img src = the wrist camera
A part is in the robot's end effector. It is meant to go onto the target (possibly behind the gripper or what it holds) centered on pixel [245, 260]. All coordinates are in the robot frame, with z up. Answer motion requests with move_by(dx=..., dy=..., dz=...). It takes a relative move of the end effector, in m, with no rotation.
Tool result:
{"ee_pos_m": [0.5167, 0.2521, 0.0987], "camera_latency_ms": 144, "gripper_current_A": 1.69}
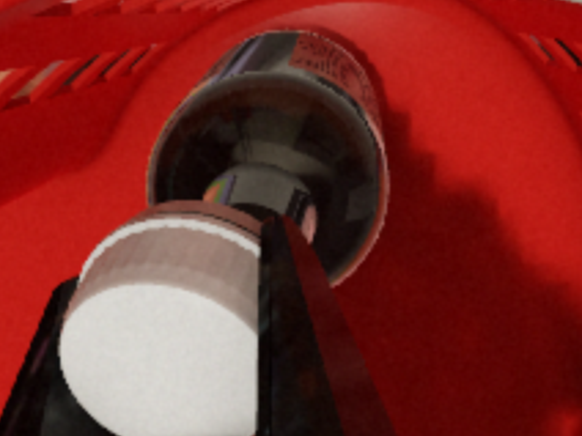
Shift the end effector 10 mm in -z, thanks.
move_by(dx=0.0000, dy=0.0000, dz=-0.0100)
